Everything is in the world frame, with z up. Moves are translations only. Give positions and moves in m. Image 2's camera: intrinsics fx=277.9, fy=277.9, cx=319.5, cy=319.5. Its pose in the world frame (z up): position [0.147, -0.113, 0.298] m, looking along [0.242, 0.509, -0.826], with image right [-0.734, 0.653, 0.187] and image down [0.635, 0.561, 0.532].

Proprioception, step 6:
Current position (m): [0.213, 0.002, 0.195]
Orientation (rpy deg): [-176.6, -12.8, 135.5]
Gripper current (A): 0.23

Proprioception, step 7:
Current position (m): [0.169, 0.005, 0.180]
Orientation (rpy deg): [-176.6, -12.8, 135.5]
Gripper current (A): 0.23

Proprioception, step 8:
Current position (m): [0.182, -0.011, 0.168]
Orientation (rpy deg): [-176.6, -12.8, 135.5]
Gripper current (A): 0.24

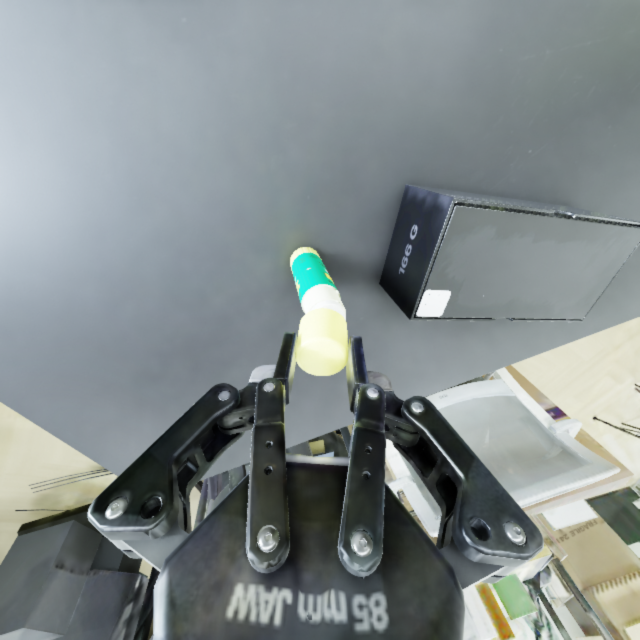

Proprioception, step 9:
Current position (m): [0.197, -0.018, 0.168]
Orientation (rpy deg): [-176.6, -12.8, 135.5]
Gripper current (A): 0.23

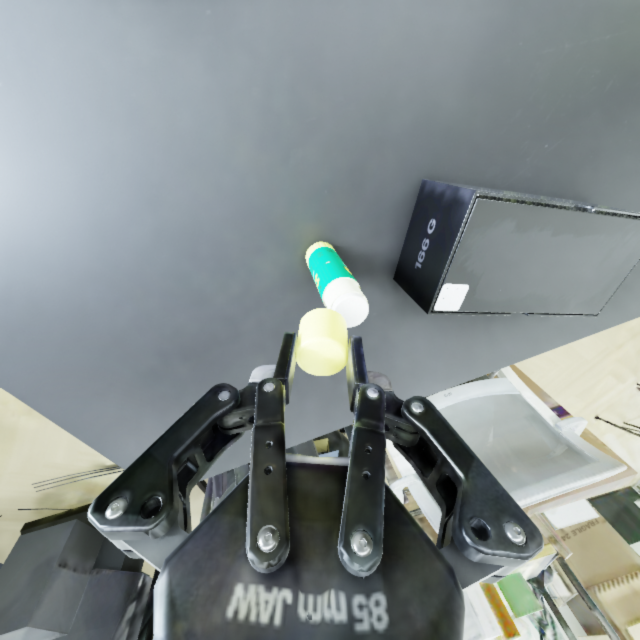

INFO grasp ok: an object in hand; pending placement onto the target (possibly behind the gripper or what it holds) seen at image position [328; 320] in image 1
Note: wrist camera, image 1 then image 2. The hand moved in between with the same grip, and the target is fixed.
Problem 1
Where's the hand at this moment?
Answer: [0.197, -0.018, 0.168]
